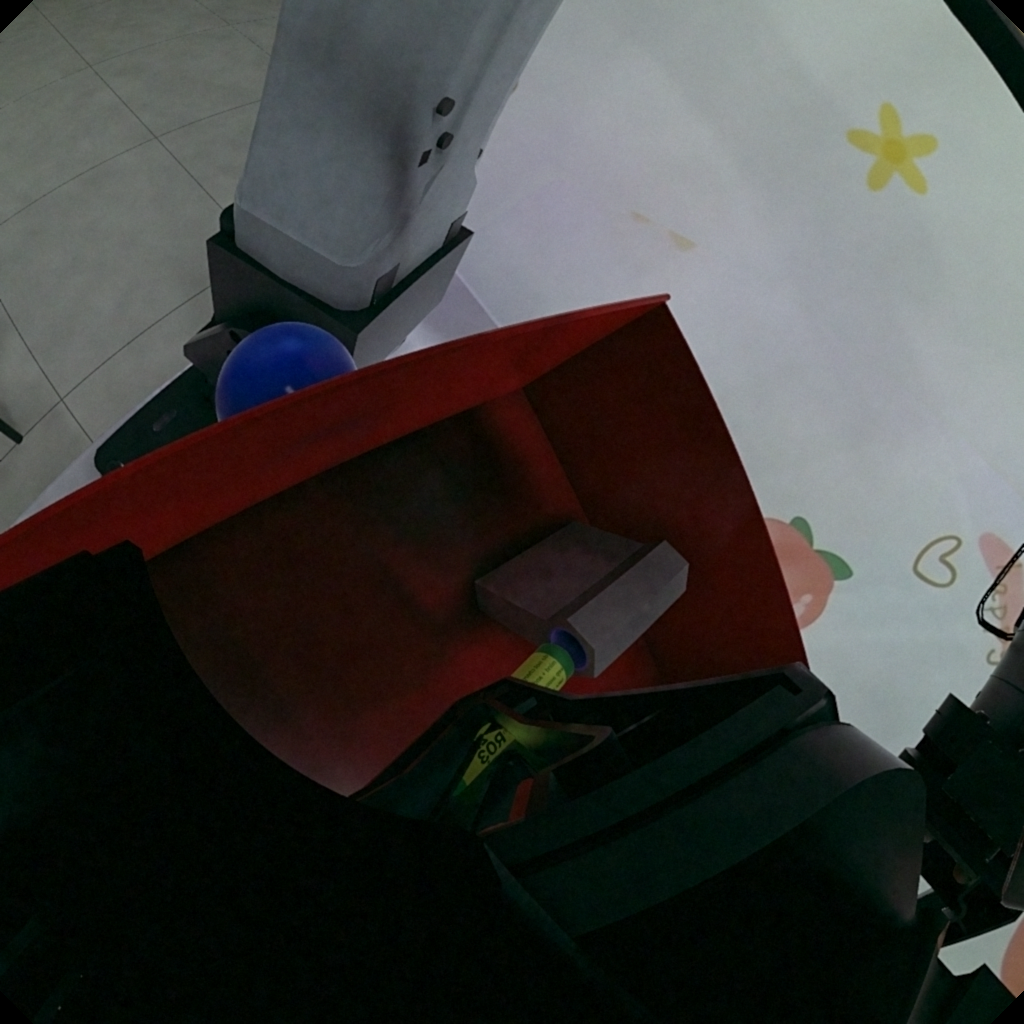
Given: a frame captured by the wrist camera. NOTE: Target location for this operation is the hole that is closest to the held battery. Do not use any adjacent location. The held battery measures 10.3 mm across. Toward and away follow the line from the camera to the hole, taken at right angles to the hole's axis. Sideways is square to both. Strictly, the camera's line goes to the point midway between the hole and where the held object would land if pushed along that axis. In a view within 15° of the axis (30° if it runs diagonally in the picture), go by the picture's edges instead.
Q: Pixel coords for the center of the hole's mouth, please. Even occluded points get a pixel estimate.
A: (568, 649)
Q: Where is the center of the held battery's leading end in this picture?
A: (559, 656)
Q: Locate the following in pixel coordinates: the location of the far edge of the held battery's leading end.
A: (549, 664)
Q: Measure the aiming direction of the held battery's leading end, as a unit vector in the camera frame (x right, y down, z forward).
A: [0.59, -0.39, 0.71]
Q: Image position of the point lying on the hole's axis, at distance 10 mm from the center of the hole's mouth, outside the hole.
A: (539, 672)
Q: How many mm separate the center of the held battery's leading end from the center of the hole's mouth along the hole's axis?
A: 2.2 mm
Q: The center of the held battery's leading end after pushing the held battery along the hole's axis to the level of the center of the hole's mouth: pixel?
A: (565, 651)
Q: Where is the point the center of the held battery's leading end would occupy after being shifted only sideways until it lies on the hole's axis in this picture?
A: (562, 654)
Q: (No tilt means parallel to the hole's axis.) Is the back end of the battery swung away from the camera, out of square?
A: No
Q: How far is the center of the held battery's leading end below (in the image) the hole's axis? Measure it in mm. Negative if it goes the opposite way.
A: 0.1
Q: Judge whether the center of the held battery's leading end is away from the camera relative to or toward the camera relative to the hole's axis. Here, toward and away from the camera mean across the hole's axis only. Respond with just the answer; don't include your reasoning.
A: away
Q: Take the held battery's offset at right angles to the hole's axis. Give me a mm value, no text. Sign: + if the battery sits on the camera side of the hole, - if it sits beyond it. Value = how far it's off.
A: -1.8
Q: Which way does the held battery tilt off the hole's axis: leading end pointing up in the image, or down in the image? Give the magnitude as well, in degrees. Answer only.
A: up, 7°
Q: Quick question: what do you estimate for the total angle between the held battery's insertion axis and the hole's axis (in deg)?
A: 10°
